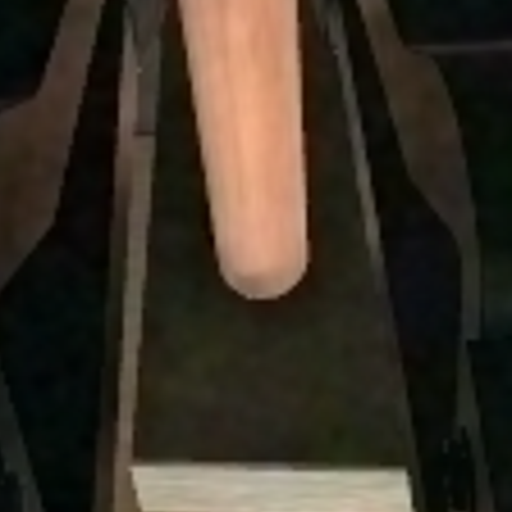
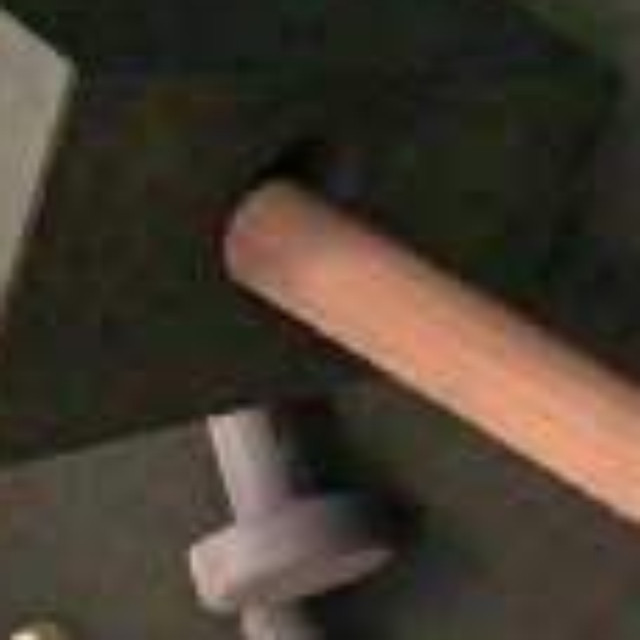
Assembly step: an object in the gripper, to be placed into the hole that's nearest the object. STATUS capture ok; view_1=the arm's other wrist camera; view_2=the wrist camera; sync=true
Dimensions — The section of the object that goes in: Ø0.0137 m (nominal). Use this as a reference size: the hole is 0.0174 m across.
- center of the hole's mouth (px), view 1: (254, 211)
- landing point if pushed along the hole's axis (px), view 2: (242, 210)
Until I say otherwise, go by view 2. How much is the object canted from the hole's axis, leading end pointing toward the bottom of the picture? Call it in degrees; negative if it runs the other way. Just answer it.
7
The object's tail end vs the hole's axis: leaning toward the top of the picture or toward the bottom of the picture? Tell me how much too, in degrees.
7° up
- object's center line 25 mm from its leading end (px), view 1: (255, 182)
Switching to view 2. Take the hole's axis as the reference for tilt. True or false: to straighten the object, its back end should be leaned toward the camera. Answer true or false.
true
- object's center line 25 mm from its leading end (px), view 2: (433, 327)
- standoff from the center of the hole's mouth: 3.0 mm
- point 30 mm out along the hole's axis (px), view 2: (477, 333)
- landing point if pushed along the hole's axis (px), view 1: (262, 265)
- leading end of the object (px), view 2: (259, 224)
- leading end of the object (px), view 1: (263, 259)
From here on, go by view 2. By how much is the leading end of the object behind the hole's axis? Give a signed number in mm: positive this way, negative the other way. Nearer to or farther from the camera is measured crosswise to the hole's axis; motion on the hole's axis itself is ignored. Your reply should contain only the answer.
-6.7
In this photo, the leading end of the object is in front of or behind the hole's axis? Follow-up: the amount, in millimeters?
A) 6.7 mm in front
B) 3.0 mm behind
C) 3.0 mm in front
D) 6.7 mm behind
A
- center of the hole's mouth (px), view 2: (298, 195)
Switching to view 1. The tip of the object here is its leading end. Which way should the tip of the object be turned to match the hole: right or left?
Left
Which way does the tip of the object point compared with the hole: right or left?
Right
